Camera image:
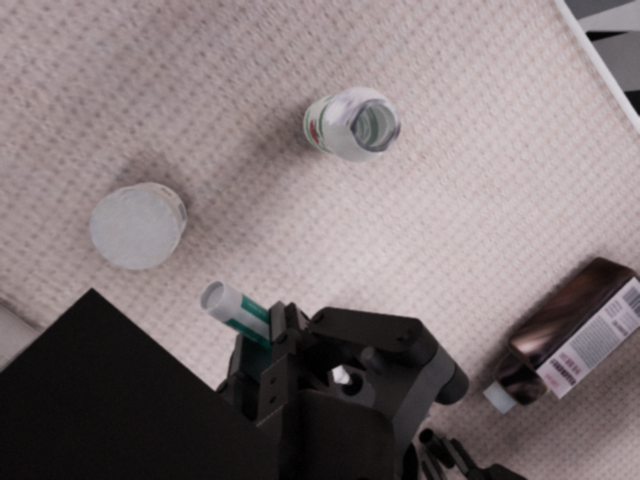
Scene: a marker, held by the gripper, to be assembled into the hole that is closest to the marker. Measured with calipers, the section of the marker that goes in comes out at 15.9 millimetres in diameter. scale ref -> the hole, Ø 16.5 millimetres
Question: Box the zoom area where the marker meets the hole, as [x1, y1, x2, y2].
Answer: [290, 330, 390, 430]
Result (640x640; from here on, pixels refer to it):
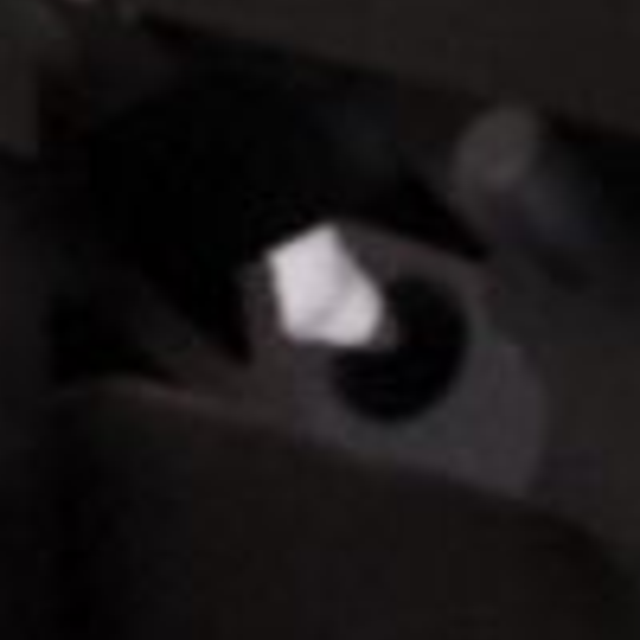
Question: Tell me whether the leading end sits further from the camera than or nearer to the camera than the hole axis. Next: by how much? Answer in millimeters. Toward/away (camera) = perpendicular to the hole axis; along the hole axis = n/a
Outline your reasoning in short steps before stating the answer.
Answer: Leading end at [390, 336], hole at [394, 339]
Gap along the axis ≈ 2.2 mm
Pushed straight in, it lands at [399, 342]
Its miss has a component of 5.8 px nearer to the camera
Scale that way ≈ 8.7 px/mm
Offset = 5.8 / 8.7 = 0.7 mm
So: 0.7 mm nearer
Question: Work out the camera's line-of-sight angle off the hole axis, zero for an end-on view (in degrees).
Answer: 30
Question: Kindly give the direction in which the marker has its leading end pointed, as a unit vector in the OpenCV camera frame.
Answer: [0.53, 0.54, 0.65]
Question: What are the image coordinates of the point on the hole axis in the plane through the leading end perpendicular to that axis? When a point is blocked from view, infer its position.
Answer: [385, 333]
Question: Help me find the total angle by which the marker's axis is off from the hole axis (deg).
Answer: 3
